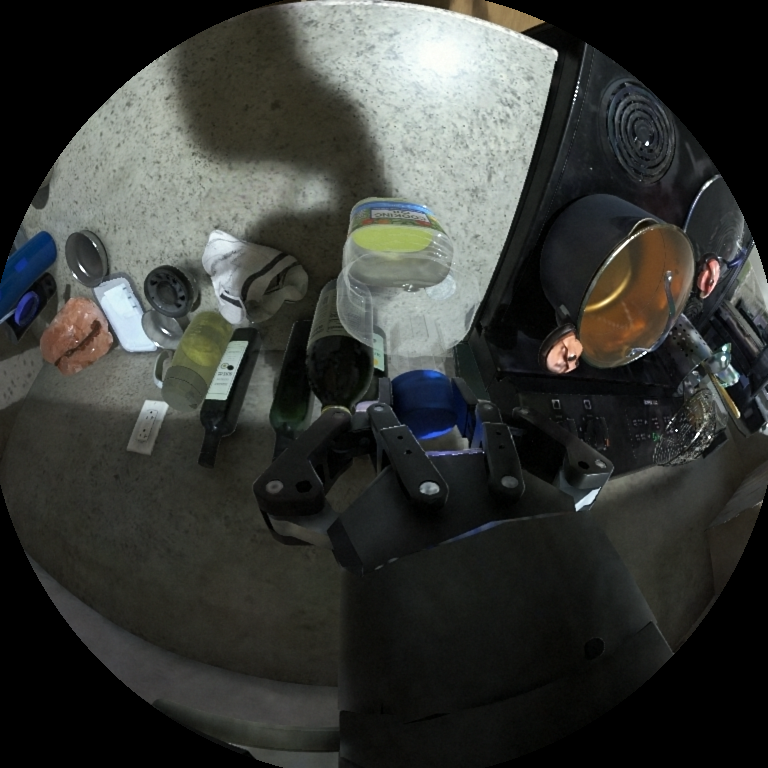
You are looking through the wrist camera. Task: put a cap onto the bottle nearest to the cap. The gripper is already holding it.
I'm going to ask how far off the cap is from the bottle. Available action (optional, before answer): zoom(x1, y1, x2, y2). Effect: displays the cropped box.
zoom(330, 300, 470, 440)
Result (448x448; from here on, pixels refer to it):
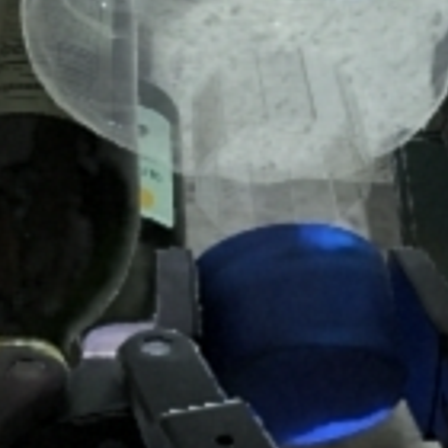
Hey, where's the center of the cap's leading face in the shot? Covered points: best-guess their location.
[284, 284]
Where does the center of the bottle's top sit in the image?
[285, 184]
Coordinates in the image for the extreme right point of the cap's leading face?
[387, 270]
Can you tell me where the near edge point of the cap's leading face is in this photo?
[274, 220]
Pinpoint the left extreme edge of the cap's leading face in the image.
[181, 298]
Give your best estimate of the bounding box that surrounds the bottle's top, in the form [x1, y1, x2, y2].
[195, 117, 373, 242]
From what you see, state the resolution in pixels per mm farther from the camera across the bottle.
3.4
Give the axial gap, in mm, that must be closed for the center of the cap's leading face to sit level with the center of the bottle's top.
14.6 mm
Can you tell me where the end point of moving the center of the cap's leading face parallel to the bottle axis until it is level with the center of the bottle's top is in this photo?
[276, 229]
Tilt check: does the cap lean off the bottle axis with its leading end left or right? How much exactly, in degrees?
Right, 1°
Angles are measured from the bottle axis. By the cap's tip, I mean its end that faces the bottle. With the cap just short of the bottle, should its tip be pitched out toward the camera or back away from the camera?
Back away from the camera
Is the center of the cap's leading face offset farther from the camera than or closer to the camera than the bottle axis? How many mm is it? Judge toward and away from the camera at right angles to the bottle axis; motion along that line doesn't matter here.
Farther, 13.4 mm
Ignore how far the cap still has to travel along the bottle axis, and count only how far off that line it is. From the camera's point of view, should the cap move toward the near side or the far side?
Toward the near side.
